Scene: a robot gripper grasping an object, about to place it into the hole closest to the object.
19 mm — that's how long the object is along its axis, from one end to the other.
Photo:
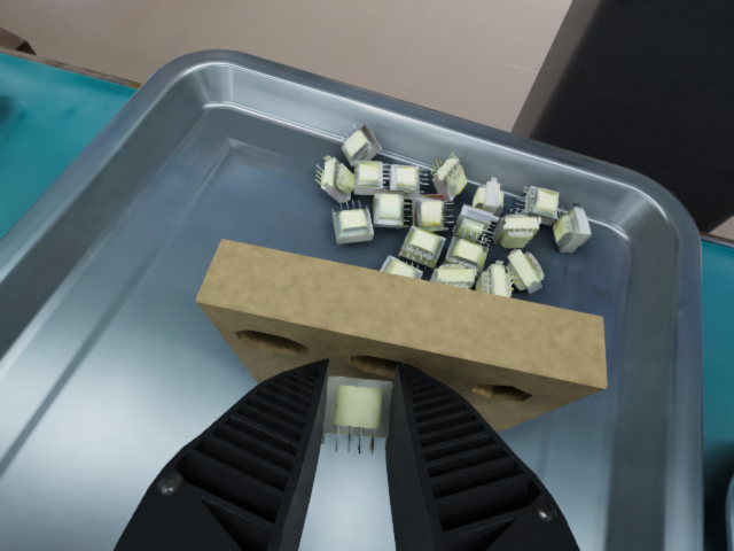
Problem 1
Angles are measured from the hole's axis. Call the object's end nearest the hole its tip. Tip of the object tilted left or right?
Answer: Left

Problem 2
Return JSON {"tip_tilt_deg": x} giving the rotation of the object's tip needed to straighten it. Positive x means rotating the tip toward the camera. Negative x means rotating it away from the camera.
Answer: {"tip_tilt_deg": -11}

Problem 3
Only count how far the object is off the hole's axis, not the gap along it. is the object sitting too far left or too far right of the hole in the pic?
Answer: too far left

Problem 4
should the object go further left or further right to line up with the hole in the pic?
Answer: further right

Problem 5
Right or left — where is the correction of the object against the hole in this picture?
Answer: Right

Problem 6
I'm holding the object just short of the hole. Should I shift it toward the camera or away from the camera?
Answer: I should shift it toward the camera.

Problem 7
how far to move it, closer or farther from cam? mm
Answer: closer, 3 mm
